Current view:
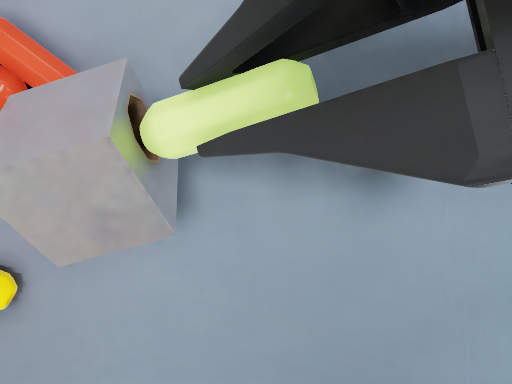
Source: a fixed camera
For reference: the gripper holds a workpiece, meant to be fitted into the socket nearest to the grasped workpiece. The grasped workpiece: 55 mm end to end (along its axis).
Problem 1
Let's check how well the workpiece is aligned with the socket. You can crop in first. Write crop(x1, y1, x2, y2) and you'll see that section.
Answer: crop(30, 10, 340, 320)
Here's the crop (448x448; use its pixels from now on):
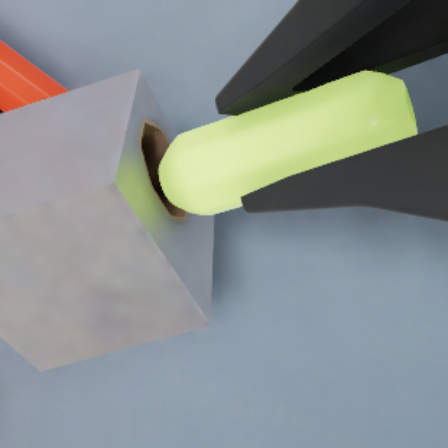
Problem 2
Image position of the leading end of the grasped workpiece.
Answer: [172, 183]
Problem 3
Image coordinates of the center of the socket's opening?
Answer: [165, 171]
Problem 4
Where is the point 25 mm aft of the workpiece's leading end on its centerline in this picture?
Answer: [274, 150]
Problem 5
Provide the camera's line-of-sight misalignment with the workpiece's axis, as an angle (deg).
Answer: 61
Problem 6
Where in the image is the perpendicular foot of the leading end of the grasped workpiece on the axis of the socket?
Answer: [171, 169]
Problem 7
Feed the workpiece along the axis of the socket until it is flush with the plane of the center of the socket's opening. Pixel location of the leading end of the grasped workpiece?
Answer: [166, 185]
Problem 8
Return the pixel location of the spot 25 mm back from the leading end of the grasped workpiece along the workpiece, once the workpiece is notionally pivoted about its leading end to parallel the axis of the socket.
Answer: [279, 151]
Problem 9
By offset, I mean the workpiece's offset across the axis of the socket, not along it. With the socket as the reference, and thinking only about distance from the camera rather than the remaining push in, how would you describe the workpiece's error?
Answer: Closer to the camera than the target
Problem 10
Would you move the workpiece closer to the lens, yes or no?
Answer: No
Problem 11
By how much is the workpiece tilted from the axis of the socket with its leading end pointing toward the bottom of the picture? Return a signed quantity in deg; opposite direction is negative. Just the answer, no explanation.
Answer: 1
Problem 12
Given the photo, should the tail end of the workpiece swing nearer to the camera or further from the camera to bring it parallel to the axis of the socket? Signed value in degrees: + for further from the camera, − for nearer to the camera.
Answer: 10
